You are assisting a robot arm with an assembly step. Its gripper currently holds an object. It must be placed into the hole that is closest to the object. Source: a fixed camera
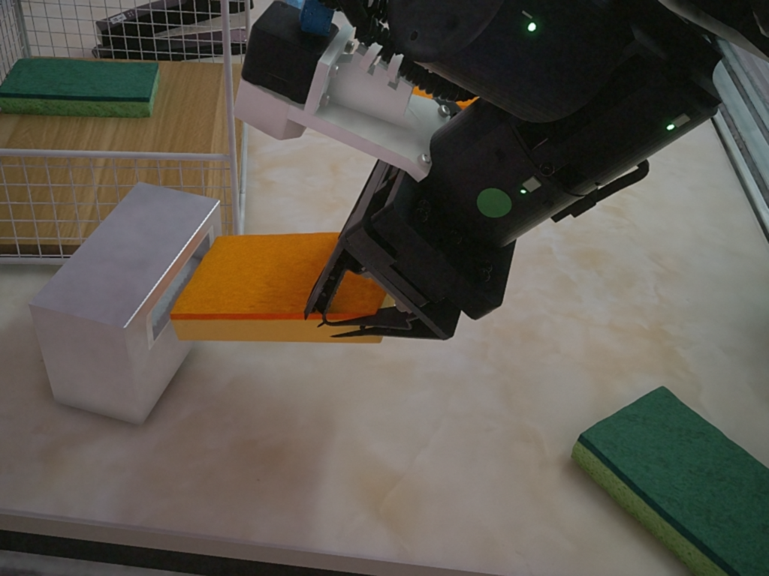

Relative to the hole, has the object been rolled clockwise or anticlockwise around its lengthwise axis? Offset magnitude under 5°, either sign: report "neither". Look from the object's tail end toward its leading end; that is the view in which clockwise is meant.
neither
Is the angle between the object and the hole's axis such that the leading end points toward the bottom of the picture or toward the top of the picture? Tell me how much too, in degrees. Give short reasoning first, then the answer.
Leading end at (197, 286)
50 mm back along its center line: (281, 285)
If it were straight, that would be at (284, 307)
The difference has a component of 20.4 px toward the top of the picture
At about 1.89 px/mm, that's 20.4 / 1.89 = 10.8 mm
Its tail end leans asin(10.8 / 50) = 12° that way, so its leading end points toward the bottom of the picture
Answer: 12° down
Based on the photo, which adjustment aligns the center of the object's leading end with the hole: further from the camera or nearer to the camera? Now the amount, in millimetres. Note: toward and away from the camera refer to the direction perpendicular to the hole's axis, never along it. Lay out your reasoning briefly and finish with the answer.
Leading end at (197, 286), hole at (182, 284)
Gap along the axis ≈ 6.6 mm
Pushed straight in, it lands at (186, 283)
Its miss has a component of 3.7 px further from the camera
Scale that way ≈ 0.71 px/mm
Offset = 3.7 / 0.71 = 5.2 mm
Answer: 5.2 mm nearer
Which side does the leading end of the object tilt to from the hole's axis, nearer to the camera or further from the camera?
Further
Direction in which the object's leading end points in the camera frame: [-0.95, 0.01, 0.32]
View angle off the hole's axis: 68°
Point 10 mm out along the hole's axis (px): (199, 288)
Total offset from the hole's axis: 5.3 mm
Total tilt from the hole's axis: 16°
